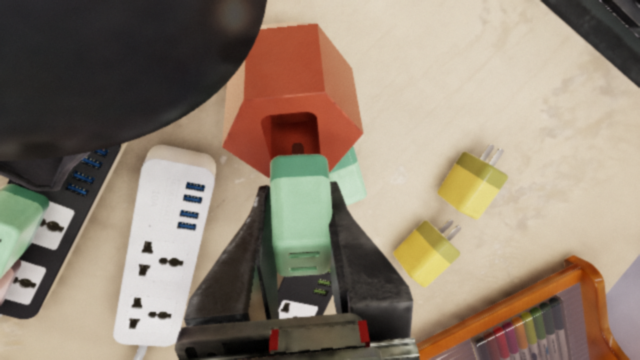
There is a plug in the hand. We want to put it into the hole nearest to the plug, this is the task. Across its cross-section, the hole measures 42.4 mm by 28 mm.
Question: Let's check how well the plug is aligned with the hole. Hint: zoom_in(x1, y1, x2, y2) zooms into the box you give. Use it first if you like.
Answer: zoom_in(180, 70, 460, 350)
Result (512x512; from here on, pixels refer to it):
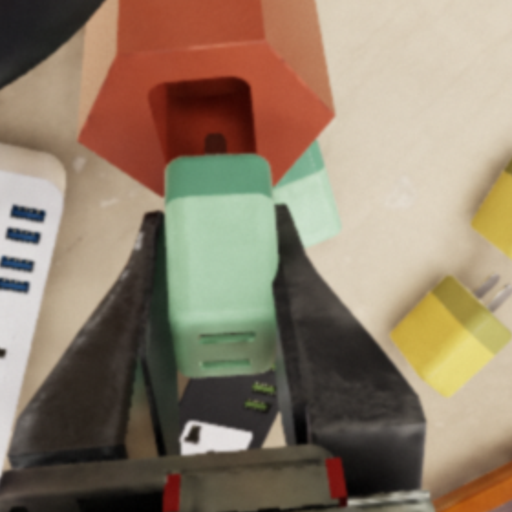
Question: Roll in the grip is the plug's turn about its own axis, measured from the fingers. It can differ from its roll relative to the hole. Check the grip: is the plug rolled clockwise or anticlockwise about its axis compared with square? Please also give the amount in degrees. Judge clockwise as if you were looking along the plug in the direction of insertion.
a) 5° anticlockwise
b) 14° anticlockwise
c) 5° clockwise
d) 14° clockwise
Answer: c
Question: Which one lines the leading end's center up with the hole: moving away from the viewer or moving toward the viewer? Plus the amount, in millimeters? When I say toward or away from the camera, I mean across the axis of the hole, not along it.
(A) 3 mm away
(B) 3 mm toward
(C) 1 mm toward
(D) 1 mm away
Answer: B
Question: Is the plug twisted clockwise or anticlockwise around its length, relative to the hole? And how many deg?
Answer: Clockwise, 6°
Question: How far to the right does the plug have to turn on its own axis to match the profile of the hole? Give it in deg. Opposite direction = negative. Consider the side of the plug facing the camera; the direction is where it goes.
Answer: -6
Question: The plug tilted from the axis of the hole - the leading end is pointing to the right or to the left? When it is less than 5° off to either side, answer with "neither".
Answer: neither
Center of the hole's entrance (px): [206, 130]
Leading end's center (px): [214, 147]
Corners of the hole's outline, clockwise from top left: [143, 84], [249, 74], [258, 168], [169, 177]
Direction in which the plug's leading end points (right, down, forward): [-0.08, -0.84, 0.53]
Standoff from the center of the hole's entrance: 4 mm
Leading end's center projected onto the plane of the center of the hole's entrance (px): [214, 137]
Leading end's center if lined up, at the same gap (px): [206, 140]
